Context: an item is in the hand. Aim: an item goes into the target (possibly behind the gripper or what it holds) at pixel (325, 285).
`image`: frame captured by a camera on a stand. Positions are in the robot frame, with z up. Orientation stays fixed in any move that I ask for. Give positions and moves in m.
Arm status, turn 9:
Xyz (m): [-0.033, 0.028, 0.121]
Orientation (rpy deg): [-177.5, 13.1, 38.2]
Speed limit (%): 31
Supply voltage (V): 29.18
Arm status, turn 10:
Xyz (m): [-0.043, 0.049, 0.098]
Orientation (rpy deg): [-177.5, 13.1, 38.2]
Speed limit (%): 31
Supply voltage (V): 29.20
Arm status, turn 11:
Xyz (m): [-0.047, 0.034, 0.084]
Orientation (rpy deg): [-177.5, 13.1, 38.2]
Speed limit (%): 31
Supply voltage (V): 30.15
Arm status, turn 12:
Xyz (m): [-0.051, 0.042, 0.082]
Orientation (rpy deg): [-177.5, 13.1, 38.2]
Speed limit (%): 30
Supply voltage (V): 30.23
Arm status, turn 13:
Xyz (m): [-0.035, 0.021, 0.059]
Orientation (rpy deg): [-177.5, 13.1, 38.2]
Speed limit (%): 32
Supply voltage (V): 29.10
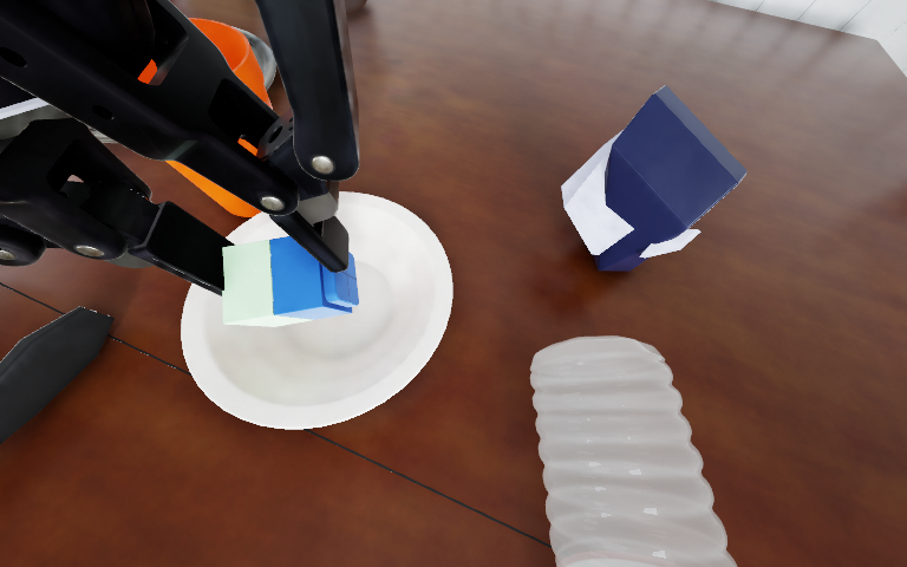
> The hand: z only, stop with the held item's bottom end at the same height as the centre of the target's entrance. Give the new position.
[-0.035, 0.021, 0.050]
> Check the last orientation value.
[-177.5, 13.1, 38.2]
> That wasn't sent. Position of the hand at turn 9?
[-0.033, 0.028, 0.121]
